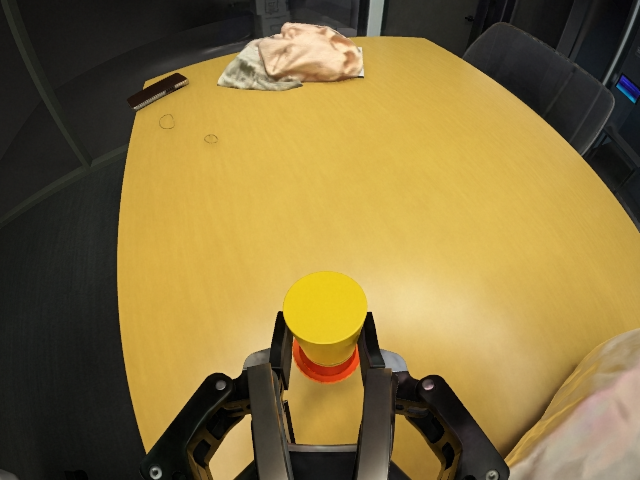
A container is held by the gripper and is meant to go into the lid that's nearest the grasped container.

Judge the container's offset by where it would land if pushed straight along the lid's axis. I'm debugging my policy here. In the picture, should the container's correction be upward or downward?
Downward

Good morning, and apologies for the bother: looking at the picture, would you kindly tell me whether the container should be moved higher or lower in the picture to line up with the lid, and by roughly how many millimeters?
Lower, by 2 mm

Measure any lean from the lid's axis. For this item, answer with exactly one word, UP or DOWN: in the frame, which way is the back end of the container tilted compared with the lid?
UP
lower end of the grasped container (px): [329, 341]
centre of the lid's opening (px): [327, 348]
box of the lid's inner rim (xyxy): [299, 321, 355, 375]
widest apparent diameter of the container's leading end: 54 px
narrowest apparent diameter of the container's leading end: 49 px
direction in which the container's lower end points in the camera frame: [0.07, 0.68, 0.73]

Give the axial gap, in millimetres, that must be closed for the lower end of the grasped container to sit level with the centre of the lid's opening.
Can't tell exactly when looking along the axis: roughly 11 to 32 mm. A side view would help.
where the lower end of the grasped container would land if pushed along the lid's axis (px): [328, 346]
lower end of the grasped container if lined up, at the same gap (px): [328, 344]
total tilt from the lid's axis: 12°
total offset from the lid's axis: 2 mm
